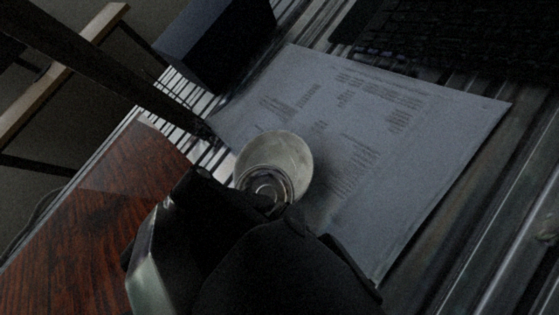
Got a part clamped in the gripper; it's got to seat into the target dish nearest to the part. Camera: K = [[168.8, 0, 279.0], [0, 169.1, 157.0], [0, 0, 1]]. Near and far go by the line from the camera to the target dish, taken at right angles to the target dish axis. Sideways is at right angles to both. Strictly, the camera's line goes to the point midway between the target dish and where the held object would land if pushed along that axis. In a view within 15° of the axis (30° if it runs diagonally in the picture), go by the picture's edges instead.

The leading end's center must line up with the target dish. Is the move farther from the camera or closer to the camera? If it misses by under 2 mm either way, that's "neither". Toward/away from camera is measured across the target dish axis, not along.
Farther
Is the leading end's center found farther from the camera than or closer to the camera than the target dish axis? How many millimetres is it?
Closer, 17.7 mm
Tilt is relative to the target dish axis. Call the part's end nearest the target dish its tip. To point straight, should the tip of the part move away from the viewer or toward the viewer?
toward
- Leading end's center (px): (266,197)
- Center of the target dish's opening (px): (269,167)
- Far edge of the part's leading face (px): (249,186)
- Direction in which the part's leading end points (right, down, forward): [0.29, 0.32, 0.90]
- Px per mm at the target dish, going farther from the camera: 0.7
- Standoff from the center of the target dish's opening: 4.2 mm
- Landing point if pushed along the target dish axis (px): (268,197)
